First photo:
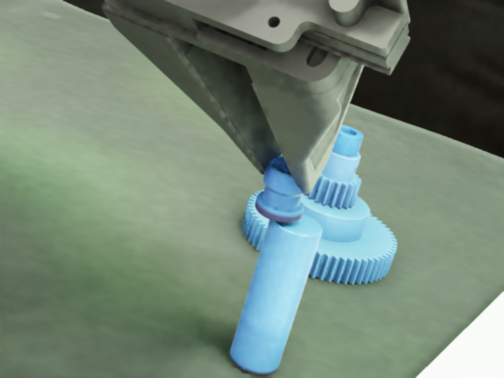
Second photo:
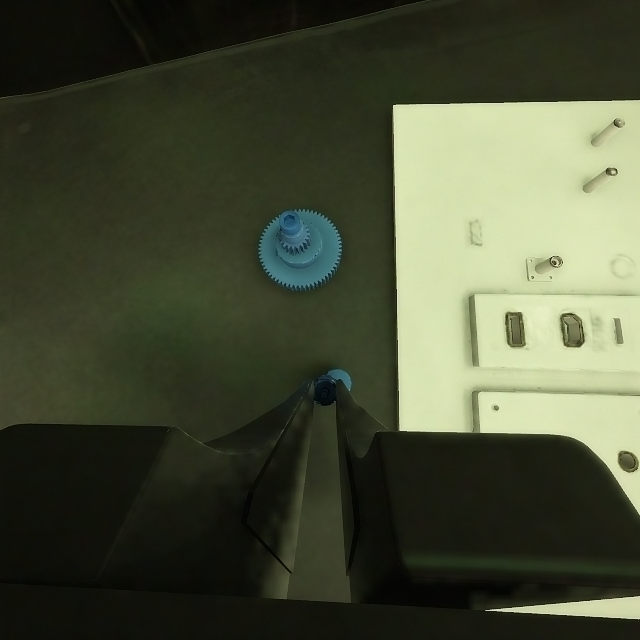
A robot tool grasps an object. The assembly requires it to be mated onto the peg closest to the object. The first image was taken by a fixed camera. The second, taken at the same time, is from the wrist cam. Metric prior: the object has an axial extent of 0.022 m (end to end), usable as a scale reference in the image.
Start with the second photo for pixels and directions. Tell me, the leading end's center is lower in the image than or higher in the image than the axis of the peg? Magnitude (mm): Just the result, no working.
2.2 mm lower

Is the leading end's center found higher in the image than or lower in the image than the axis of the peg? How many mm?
2.2 mm lower

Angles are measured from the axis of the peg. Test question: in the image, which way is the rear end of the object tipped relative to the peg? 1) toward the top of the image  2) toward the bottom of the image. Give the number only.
2

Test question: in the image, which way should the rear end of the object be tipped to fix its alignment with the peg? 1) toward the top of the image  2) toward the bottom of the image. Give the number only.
1

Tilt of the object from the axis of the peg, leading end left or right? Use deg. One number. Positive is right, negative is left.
1
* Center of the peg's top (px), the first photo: [297, 222]
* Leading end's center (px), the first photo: [278, 211]
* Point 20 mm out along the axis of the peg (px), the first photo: [316, 161]
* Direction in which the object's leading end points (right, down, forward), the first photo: [-0.21, 0.88, 0.43]
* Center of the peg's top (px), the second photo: [336, 383]
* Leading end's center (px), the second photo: [326, 387]
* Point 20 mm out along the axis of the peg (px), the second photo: [337, 385]
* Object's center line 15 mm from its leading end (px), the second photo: [324, 392]
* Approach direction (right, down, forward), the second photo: [0.05, 0.17, 0.98]
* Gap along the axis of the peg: 1.5 mm
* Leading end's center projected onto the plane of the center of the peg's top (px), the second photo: [326, 387]
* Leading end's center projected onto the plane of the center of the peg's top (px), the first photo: [276, 215]

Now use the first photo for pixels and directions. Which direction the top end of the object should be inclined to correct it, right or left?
It should be inclined to the right.
